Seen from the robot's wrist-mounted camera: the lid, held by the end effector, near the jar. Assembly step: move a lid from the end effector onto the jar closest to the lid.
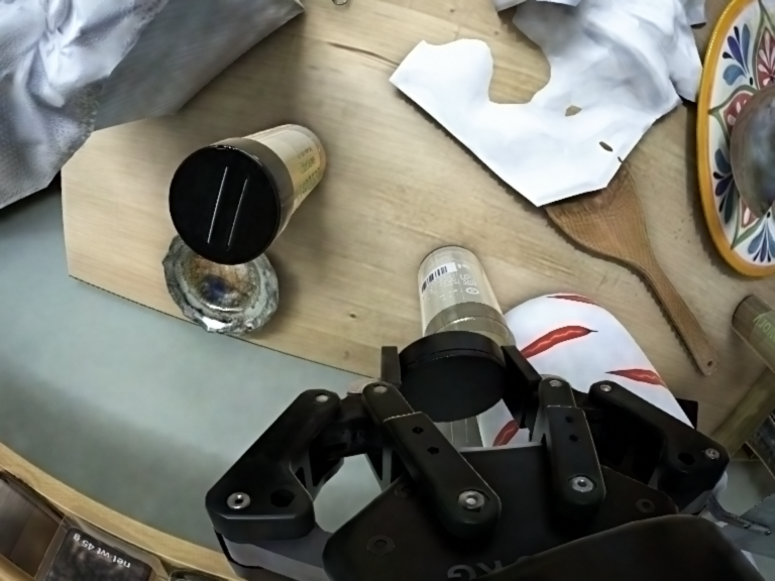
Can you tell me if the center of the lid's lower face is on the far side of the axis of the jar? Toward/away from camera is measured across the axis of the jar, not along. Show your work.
Leading end at (448, 369), jar at (472, 365)
Gap along the axis ≈ 12.0 mm
Pushed straight on, it lands at (445, 352)
Its miss has a component of 17.7 px towards the camera
Scale that way ≈ 1.57 px/mm
Offset = 17.7 / 1.57 = 11.3 mm
Answer: no

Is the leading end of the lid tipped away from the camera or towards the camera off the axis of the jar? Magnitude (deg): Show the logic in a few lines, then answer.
If it were straight, the lid would be seen about 42° from end-on
It's seen about 53° from end-on
Its rear end leans 53 - 42 = 11° away from the camera, so its leading end points towards the camera
Answer: 11° towards
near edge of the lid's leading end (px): (439, 331)
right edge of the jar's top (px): (517, 355)
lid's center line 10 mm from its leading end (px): (451, 387)
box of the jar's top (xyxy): [425, 327, 517, 398]
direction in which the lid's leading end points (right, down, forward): [-0.02, -0.63, 0.77]
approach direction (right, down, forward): [0.03, -0.49, 0.87]
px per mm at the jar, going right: 2.0
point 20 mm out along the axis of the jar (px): (479, 394)
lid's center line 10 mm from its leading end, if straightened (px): (450, 385)
